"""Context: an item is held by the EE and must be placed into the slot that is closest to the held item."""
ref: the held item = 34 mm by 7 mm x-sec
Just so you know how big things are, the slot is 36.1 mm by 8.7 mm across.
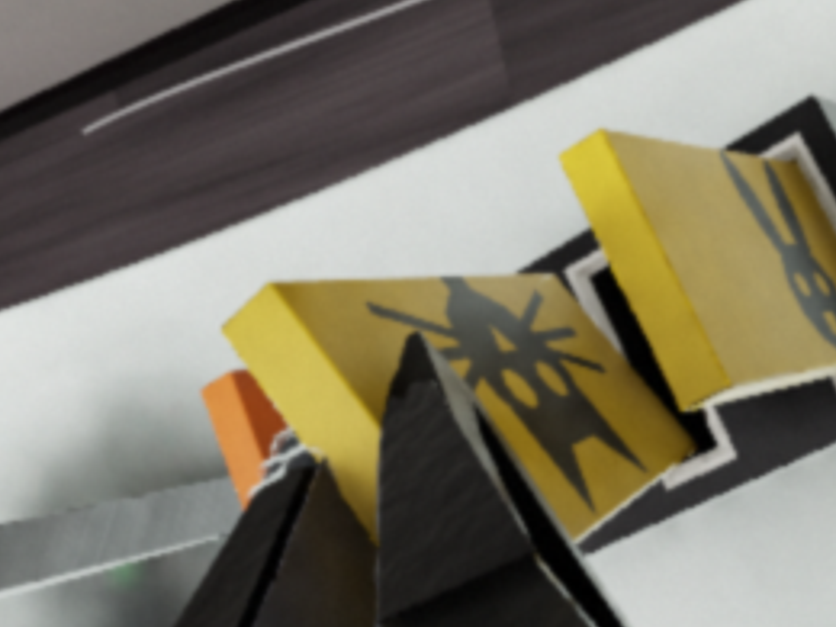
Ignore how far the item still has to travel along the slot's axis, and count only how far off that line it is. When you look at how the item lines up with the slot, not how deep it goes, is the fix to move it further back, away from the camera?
Yes
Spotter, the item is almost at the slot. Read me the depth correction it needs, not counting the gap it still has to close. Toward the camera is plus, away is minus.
-5.0 mm
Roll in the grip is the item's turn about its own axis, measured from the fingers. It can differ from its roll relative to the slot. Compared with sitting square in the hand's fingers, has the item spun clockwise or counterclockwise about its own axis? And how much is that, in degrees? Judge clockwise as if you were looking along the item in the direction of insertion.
13° counterclockwise
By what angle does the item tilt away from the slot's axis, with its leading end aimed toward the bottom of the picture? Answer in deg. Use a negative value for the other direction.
-2
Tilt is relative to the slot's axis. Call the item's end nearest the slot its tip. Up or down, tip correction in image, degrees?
Down 2°
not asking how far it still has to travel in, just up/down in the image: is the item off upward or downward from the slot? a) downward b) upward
a
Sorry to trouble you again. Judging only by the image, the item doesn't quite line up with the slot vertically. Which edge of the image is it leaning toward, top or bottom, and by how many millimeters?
Bottom, 0.9 mm
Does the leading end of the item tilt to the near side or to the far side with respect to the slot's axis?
Far side
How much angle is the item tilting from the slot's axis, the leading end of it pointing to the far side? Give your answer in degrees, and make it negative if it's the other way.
13
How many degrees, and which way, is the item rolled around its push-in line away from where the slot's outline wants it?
13° counterclockwise.
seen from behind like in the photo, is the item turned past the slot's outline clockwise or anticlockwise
anticlockwise
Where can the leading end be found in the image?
(606, 371)
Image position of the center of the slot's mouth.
(647, 359)
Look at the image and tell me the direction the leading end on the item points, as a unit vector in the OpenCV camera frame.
[0.37, 0.06, 0.93]
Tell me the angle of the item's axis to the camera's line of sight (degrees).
14
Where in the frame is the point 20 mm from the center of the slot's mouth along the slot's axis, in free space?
(593, 367)
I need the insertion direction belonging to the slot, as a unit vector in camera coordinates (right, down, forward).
[0.57, 0.05, 0.82]
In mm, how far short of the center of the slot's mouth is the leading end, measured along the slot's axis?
25.6 mm
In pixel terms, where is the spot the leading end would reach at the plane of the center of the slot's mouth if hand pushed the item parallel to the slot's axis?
(675, 360)
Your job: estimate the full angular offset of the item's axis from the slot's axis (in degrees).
13
